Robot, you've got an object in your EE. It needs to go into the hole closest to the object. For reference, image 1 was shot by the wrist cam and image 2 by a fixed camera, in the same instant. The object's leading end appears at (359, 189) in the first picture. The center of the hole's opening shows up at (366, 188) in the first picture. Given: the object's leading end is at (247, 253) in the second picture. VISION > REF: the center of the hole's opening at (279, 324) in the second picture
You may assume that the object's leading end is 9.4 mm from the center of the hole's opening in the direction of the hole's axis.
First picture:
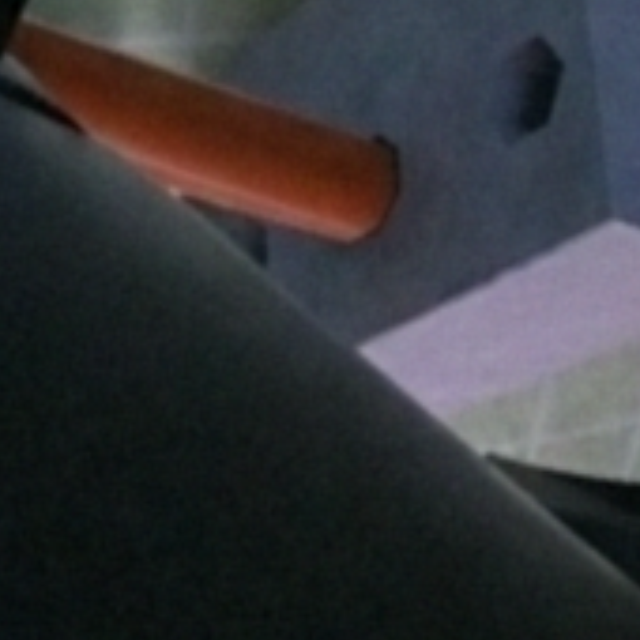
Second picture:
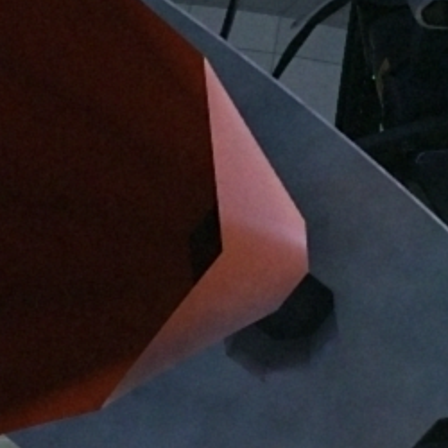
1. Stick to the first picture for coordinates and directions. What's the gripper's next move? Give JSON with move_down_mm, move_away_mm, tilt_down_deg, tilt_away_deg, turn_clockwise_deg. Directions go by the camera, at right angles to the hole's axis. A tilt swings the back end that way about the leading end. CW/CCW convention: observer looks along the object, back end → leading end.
{"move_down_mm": -0.5, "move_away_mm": 12.6, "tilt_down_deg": 0, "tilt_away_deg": 9, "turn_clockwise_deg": 0}
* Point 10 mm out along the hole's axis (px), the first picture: (320, 173)
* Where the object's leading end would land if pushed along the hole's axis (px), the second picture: (255, 247)
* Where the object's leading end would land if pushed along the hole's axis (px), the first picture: (405, 203)
